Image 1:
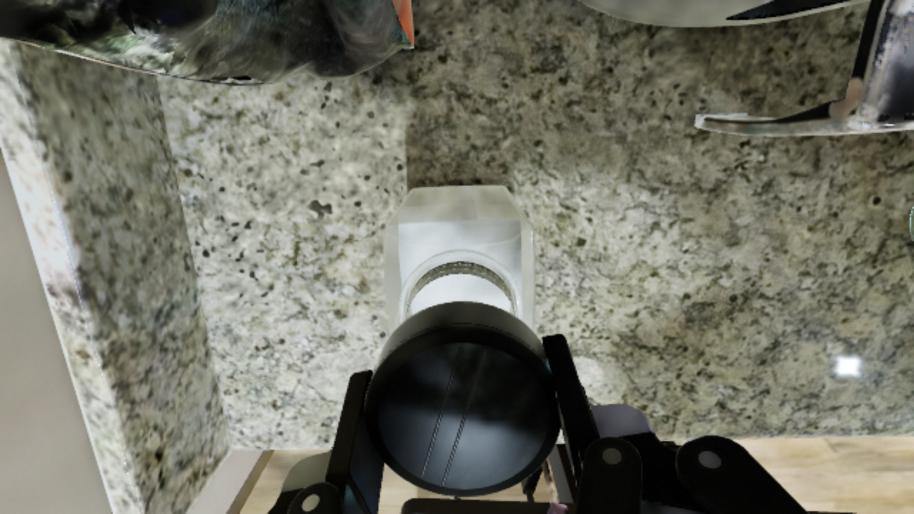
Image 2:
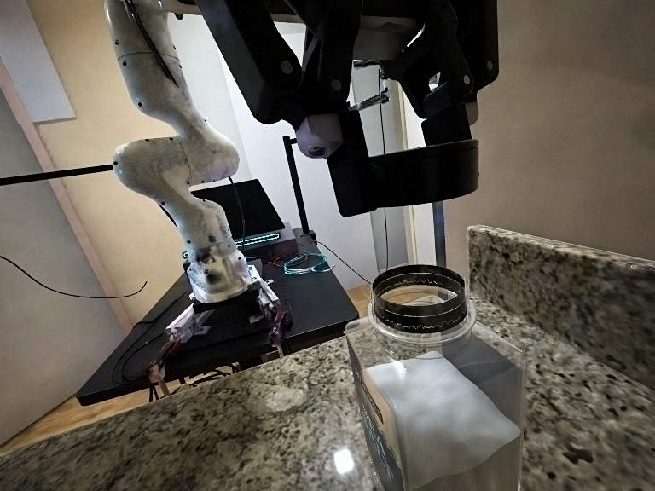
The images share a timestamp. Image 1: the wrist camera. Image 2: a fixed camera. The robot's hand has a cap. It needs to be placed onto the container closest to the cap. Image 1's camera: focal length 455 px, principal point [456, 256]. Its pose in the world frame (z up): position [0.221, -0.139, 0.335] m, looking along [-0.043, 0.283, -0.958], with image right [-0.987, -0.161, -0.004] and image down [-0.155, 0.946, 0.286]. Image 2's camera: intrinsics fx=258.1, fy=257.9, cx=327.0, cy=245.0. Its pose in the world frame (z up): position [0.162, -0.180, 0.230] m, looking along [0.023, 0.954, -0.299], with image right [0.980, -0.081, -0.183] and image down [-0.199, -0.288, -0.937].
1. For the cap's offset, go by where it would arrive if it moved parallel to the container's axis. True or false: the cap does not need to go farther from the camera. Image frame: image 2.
False

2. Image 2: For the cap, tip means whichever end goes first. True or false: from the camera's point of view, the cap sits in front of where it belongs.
True
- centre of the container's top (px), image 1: [460, 326]
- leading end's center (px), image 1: [463, 380]
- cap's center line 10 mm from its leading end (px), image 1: [463, 399]
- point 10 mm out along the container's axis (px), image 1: [460, 336]
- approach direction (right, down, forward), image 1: [0.00, -0.29, 0.96]
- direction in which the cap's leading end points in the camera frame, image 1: [0.02, -0.29, 0.96]
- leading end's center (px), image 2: [410, 194]
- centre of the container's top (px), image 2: [415, 282]
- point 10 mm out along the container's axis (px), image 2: [414, 265]
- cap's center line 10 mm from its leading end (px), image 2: [408, 172]
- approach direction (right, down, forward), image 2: [0.18, 0.94, 0.30]
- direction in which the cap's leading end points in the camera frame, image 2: [0.17, 0.94, 0.29]
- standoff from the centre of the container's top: 47.2 mm
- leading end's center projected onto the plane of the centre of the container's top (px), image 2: [418, 285]
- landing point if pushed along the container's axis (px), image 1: [462, 318]
